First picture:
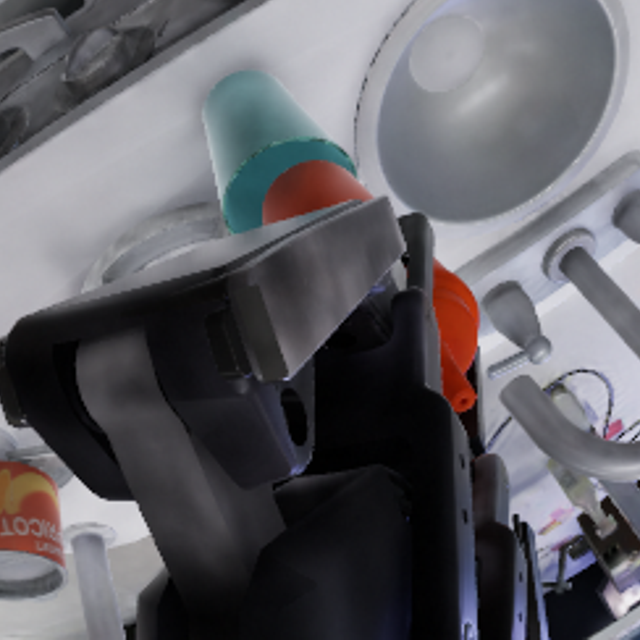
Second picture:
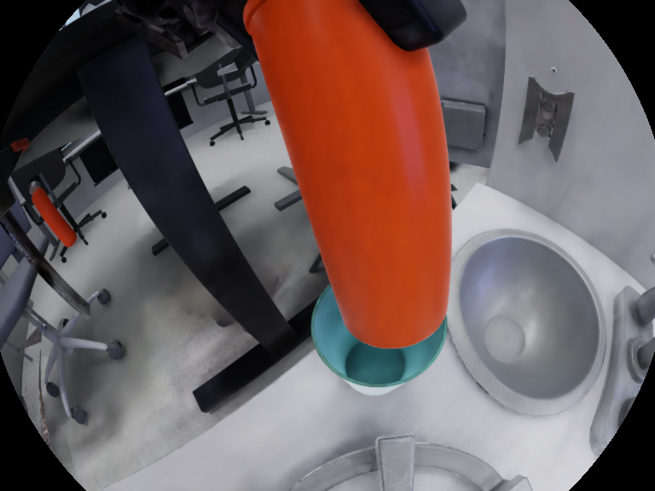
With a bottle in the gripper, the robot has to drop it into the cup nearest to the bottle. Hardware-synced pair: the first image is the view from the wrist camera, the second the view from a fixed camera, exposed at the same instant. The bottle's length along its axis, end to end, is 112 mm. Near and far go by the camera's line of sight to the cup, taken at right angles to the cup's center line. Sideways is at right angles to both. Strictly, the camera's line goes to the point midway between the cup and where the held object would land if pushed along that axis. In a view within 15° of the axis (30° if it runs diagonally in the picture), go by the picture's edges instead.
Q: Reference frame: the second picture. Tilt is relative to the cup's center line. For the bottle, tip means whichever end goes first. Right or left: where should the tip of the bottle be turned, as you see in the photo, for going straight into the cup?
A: left
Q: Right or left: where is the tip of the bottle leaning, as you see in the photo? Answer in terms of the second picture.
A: right
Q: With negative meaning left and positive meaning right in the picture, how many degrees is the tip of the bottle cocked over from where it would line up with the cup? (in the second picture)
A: 10°
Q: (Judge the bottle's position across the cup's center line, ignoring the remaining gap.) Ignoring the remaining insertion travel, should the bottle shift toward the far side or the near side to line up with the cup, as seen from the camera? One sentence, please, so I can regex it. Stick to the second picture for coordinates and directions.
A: It should shift toward the near side.
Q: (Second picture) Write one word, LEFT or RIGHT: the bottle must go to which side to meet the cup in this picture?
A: LEFT
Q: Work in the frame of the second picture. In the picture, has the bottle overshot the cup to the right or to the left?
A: It has overshot to the right.
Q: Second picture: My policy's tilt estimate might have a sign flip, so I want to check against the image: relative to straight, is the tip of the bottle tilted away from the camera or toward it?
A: The tip is tilted toward the camera.
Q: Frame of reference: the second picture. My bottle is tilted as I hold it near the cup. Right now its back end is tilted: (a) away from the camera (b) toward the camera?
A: a
